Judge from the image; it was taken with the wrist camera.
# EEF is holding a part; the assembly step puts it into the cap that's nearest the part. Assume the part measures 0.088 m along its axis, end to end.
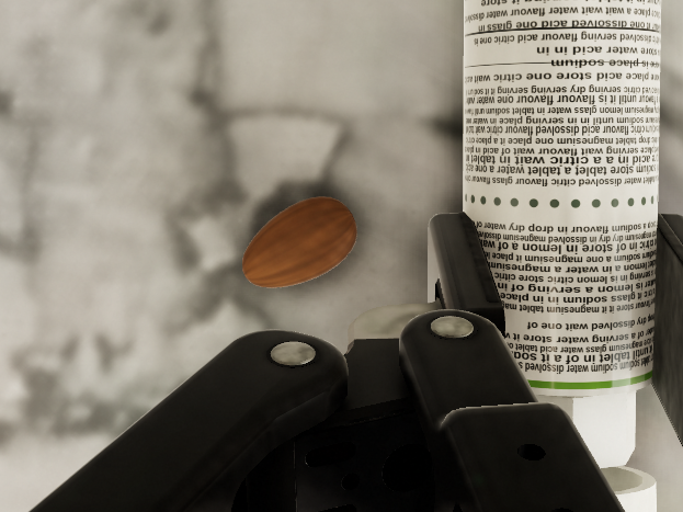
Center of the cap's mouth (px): (559, 475)
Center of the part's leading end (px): (556, 448)
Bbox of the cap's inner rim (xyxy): [478, 460, 642, 494]
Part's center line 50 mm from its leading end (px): (560, 122)
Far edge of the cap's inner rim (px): (558, 460)
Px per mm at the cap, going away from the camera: 1.3
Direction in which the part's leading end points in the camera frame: [0.00, 1.00, 0.07]
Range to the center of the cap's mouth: 17.7 cm
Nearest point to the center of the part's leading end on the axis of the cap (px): (558, 447)
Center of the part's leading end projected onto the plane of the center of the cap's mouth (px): (557, 476)

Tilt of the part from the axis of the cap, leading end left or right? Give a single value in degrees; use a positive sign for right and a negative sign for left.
-1

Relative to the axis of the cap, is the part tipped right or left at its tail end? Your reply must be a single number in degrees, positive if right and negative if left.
1

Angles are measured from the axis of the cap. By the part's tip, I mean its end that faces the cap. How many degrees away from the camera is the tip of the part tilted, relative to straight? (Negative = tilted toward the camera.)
7°

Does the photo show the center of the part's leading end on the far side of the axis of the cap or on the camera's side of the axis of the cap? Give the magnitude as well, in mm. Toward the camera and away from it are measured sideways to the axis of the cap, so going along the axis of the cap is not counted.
0 mm
